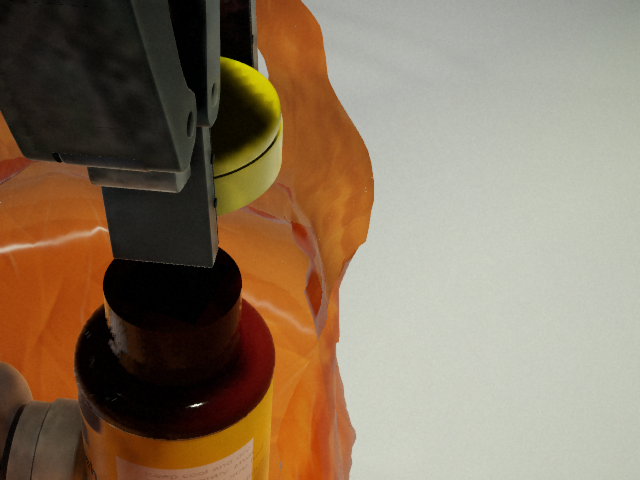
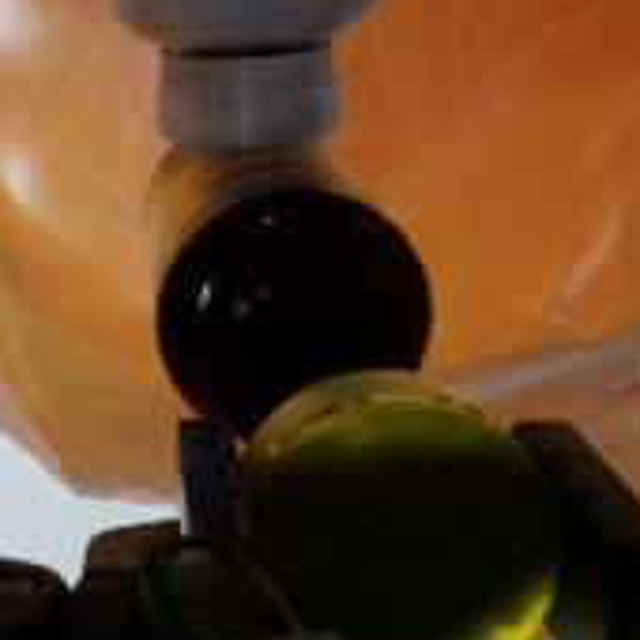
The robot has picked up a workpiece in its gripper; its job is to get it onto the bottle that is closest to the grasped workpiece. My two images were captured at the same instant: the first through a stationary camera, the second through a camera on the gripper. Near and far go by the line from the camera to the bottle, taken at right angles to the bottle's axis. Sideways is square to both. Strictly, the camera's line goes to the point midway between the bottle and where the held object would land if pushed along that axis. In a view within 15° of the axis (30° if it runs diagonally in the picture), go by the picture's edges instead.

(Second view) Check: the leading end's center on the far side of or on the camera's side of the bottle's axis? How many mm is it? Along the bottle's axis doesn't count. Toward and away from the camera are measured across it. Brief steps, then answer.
The second view: leading end at [376, 511], bottle at [316, 376]
The first view: leading end at [190, 159], bottle at [172, 282]
Let g be the gap along the axis, d the offset away from the second view's camera, and s the offset to the right in the second view
s ≈ 0.7 mm
In the second view it looks 19.4 mm out along the axis: 0.42 g + 0.91 d = 19.4
In the first view it looks 26.3 mm out along the axis: 0.71 g + 0.1 d + 0.7 s = 26.3
Solving: g = 35.7 mm, d = 4.9 mm
=> Far side, 4.9 mm
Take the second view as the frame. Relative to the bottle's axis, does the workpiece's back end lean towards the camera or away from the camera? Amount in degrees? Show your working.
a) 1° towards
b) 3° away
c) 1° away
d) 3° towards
If it were straight, the workpiece would be seen about 31° from end-on
It's seen about 28° from end-on
Its back end leans 31 - 28 = 3° towards the camera, so its leading end points away from the camera
=> d
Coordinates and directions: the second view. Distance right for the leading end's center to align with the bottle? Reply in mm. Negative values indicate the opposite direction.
-0.7
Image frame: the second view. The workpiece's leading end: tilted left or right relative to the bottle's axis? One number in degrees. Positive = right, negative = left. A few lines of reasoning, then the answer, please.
Leading end at [376, 511]
10 mm back along its center line: [392, 546]
If it were straight, that would be at [392, 551]
The difference has a component of 2.0 px right
At about 8.07 px/mm, that's 2.0 / 8.07 = 0.2 mm
Its back end leans asin(0.2 / 10) = 1° that way, so its leading end points left
=> -1
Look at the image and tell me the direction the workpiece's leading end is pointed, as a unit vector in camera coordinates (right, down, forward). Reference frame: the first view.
[0.01, 0.74, 0.68]
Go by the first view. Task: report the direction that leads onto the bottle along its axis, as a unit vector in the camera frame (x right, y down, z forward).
[-0.06, 0.73, 0.68]
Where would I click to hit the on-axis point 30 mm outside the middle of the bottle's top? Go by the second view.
[350, 462]
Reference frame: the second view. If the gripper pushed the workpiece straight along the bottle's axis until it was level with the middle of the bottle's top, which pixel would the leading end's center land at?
[330, 399]
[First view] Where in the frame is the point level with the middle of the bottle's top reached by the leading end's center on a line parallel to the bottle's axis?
[192, 277]
